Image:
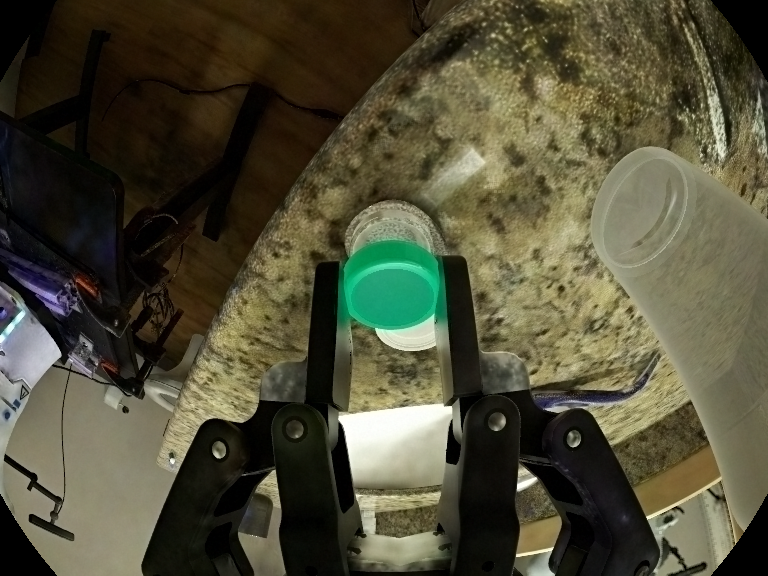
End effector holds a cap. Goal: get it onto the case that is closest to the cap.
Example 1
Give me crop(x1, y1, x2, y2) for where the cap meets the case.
crop(310, 180, 460, 330)
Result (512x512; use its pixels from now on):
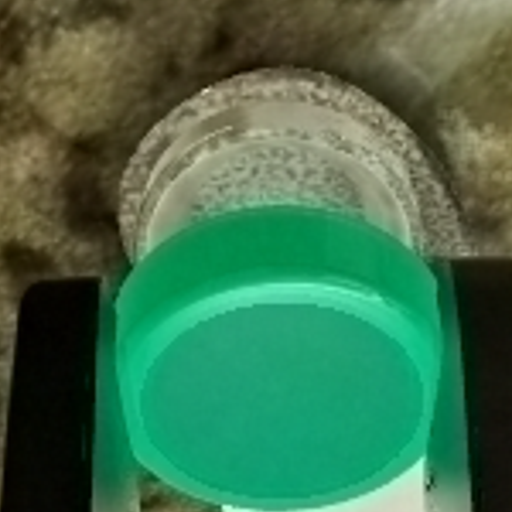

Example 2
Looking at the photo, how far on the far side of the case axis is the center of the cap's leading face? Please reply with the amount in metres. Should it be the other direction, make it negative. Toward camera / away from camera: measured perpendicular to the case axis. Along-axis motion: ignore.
0.004

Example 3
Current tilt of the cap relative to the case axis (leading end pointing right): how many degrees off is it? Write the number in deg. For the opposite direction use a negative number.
-0.9

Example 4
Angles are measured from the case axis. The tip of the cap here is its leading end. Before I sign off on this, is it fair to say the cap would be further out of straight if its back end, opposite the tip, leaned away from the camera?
Yes

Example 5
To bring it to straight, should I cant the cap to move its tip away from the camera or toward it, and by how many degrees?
Tip away from the camera, 3.5°
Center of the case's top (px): (279, 256)
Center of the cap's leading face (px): (280, 342)
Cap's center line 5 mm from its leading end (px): (281, 380)
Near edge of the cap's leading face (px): (279, 202)
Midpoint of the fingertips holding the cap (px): (279, 328)
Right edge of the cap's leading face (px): (448, 339)
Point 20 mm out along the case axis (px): (280, 398)
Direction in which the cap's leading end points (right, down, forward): [0.00, -0.70, 0.71]
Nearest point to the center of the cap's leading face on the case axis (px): (279, 306)
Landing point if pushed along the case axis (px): (279, 291)
